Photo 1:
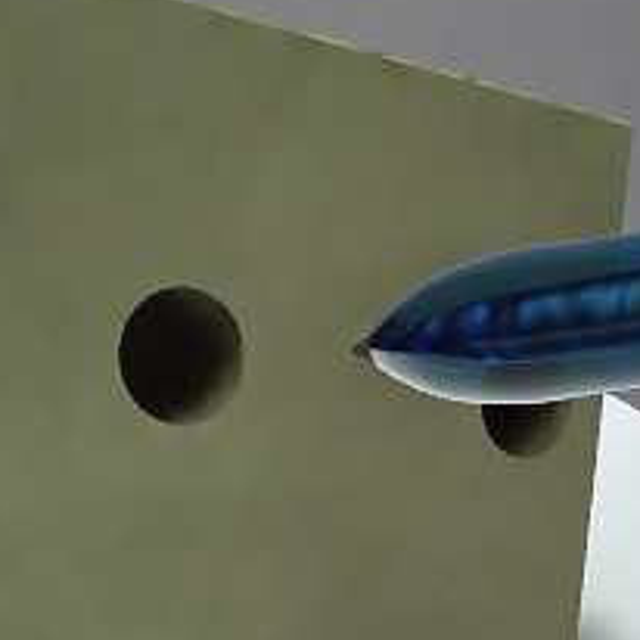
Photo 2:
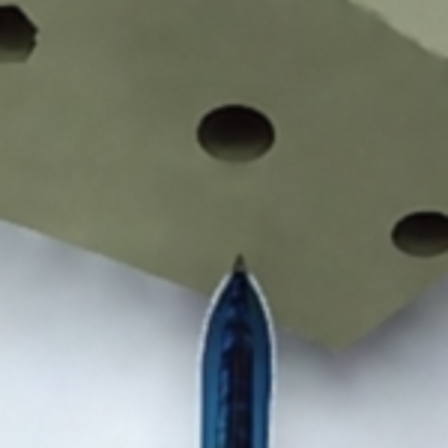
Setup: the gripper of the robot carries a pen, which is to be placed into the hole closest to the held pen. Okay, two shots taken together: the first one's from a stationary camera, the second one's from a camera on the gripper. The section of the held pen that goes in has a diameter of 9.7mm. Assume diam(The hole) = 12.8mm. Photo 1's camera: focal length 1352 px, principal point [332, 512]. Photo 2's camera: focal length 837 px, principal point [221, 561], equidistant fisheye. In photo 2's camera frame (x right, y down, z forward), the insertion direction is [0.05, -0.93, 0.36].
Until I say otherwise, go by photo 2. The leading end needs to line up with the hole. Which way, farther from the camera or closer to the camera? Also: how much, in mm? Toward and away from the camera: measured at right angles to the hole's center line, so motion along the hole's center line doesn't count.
Closer, 0.2 mm
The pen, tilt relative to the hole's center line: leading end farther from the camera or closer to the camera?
Farther
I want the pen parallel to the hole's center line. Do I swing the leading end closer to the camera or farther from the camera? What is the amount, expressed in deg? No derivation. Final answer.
Closer, 4 degrees
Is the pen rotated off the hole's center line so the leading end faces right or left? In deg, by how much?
Left, 1 degree
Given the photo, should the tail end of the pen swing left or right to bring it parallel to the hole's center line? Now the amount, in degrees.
Left, 1 degree
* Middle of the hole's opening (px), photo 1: [183, 356]
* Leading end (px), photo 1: [354, 350]
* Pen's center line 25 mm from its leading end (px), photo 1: [568, 320]
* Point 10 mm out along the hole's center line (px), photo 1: [232, 356]
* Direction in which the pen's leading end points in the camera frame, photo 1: [-0.50, -0.03, 0.86]
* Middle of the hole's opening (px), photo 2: [235, 134]
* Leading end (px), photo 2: [240, 254]
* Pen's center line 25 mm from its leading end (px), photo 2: [236, 391]
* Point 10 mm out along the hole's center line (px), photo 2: [233, 174]
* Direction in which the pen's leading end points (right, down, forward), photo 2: [0.03, -0.90, 0.43]
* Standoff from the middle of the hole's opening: 27.3 mm
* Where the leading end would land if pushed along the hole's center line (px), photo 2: [245, 136]
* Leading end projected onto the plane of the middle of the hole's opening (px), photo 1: [198, 351]
